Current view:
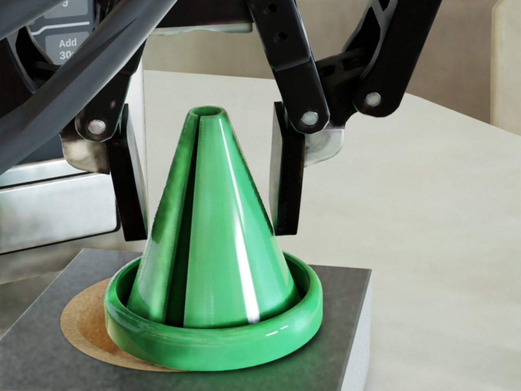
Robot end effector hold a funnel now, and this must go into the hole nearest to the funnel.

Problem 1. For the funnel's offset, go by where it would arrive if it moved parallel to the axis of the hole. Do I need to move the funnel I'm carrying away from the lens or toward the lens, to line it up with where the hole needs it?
I need to move it away from the lens.

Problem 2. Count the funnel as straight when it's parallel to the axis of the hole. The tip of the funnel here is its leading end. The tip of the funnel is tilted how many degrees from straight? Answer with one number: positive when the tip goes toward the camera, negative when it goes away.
-3°

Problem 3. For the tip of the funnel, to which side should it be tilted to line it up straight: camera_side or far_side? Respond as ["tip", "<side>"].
["tip", "camera_side"]

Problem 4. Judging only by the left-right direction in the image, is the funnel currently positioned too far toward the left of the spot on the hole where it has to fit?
No

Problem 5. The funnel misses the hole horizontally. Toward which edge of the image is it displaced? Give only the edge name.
right
